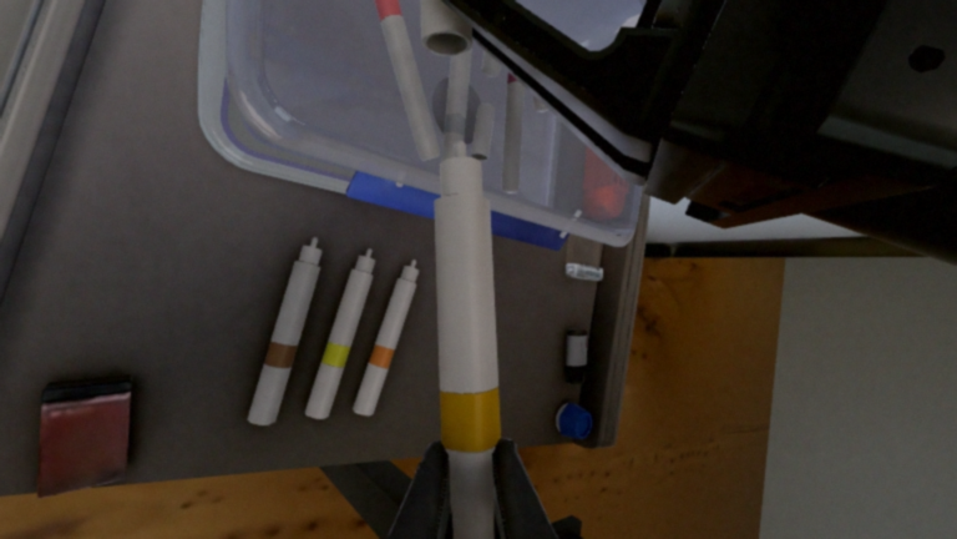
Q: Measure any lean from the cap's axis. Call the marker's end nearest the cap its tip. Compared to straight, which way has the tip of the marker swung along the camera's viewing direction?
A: Away from the camera
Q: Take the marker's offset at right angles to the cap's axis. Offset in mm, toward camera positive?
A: 9.5 mm
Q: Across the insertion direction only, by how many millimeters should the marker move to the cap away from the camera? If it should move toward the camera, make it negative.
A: +9.5 mm
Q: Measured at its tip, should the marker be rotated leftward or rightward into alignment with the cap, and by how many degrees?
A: Rightward, 2°
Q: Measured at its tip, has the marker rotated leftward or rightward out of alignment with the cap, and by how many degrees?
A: Leftward, 2°
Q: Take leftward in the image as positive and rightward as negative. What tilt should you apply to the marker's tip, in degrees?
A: -2°
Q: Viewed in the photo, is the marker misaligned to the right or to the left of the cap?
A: Right
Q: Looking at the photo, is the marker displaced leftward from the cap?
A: No
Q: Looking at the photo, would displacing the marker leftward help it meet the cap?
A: Yes
